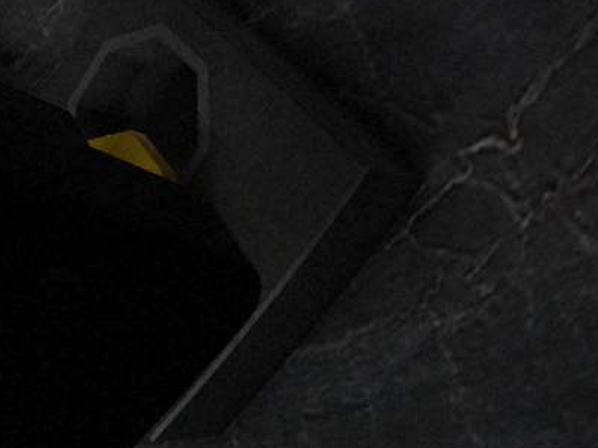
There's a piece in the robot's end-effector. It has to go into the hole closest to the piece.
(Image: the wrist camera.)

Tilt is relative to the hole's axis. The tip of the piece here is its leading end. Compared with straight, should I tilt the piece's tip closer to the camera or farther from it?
Farther from the camera.

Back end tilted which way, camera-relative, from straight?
Away from the camera.

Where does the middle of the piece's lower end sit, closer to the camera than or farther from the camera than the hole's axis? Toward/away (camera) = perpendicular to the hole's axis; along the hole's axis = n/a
Closer

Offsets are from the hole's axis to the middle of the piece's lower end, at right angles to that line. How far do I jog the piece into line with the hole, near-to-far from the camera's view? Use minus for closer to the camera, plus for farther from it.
+6.0 mm

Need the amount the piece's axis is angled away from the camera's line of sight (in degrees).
48

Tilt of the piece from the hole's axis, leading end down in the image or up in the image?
Down

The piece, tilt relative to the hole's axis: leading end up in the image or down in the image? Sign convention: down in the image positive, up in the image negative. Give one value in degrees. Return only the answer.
5

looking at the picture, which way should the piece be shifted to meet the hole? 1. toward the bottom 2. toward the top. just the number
2

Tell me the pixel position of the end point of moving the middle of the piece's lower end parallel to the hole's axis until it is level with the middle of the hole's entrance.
(131, 222)

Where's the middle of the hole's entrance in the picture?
(133, 123)

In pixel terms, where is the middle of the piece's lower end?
(113, 220)

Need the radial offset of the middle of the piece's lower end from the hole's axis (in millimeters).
23.5
